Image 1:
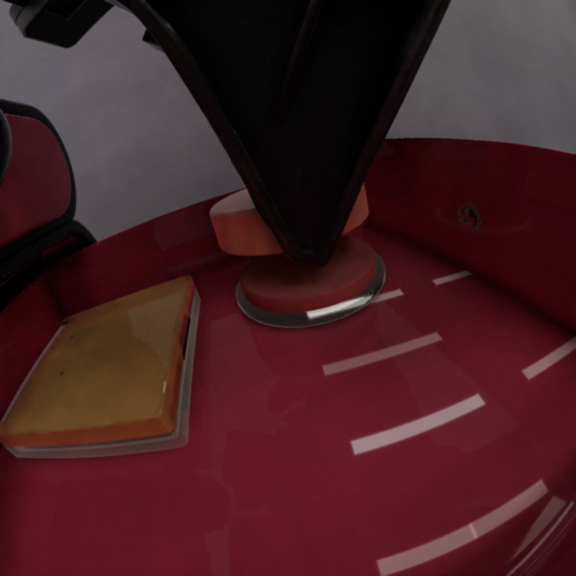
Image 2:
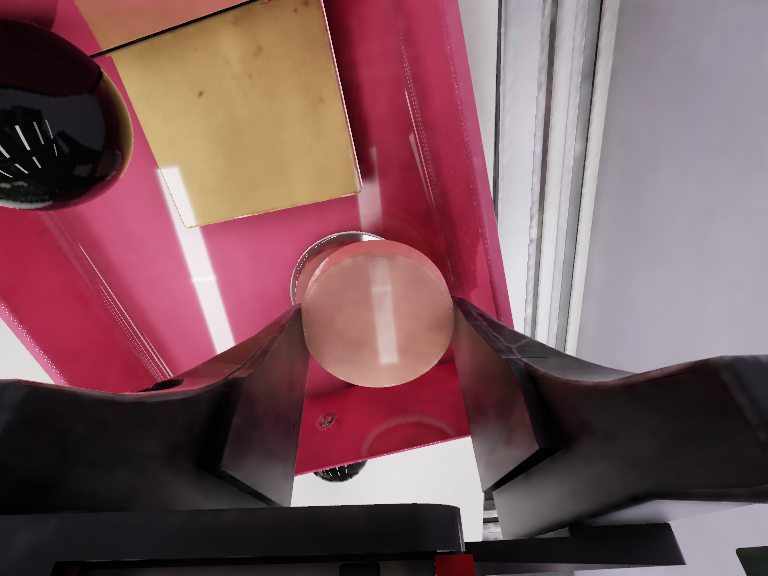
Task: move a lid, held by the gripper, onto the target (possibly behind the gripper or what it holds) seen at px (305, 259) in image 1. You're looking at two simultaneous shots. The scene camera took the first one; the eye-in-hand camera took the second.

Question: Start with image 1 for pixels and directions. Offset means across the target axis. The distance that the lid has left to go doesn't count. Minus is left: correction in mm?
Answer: 2 mm
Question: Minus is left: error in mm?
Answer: -2 mm
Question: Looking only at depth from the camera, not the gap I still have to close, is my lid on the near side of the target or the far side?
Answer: It's on the far side.
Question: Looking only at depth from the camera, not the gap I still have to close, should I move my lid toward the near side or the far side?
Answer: Toward the near side.
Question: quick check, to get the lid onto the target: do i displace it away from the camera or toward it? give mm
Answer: toward the camera, 10 mm
